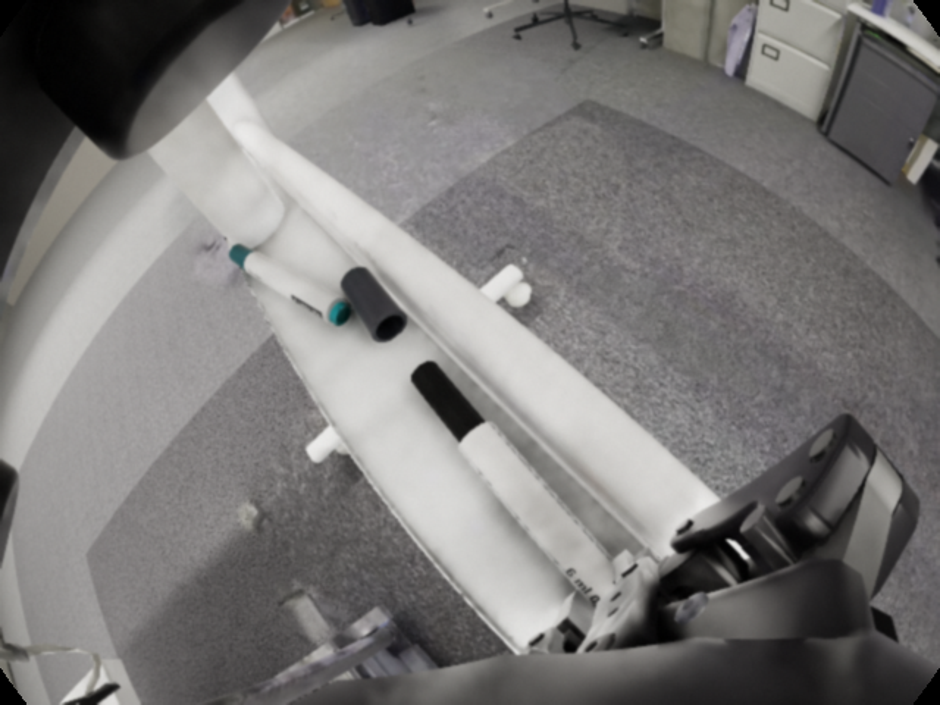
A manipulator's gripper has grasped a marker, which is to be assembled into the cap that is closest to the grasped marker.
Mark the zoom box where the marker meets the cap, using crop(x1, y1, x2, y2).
crop(310, 290, 500, 480)
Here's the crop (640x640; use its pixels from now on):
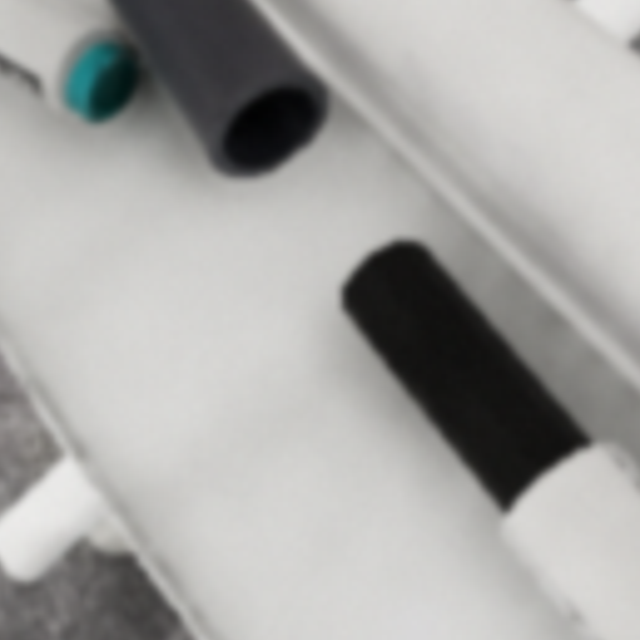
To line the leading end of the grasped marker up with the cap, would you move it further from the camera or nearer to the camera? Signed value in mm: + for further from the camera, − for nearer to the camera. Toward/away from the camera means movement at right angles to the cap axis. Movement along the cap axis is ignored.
-2
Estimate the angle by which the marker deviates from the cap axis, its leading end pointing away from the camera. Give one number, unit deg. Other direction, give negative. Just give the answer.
0
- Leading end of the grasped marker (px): (383, 276)
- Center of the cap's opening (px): (269, 126)
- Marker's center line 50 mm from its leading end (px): (619, 562)
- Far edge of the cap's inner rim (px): (287, 151)
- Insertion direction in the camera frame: [-0.58, -0.67, 0.46]
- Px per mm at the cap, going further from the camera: 4.2
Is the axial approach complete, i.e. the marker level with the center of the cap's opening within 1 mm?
No
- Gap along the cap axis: 30 mm
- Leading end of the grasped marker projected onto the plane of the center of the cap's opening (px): (273, 131)
